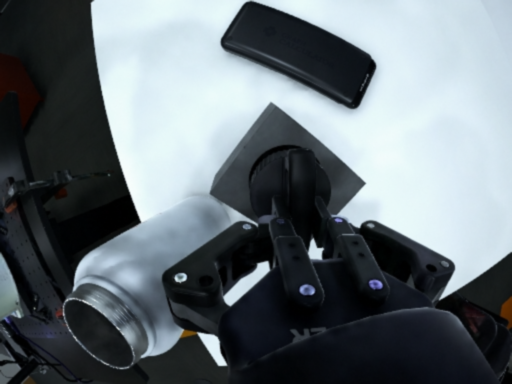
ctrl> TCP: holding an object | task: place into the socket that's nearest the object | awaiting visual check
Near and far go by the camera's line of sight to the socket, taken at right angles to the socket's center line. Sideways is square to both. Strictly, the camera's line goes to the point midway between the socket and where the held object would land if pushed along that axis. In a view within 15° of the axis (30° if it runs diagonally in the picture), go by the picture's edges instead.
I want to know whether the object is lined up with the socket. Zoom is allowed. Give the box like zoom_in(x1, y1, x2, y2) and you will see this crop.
zoom_in(230, 120, 370, 260)
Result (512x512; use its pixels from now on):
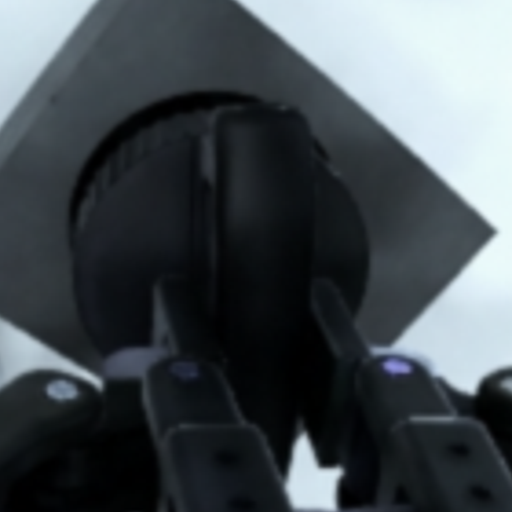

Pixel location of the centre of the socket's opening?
[207, 226]

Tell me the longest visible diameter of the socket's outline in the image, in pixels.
275

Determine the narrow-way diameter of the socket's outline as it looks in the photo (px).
250

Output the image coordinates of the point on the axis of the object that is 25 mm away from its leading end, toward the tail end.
[226, 284]

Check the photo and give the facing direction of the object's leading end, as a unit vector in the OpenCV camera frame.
[-0.01, -0.41, 0.91]

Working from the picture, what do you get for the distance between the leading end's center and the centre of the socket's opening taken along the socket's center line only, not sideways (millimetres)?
10.5

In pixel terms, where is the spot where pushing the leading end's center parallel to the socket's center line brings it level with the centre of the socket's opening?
[205, 223]

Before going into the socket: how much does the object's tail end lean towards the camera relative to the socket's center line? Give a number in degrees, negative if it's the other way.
2

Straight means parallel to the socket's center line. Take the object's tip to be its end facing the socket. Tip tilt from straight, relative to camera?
2° away from the camera.

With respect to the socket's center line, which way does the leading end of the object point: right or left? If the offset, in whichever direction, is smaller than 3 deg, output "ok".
ok
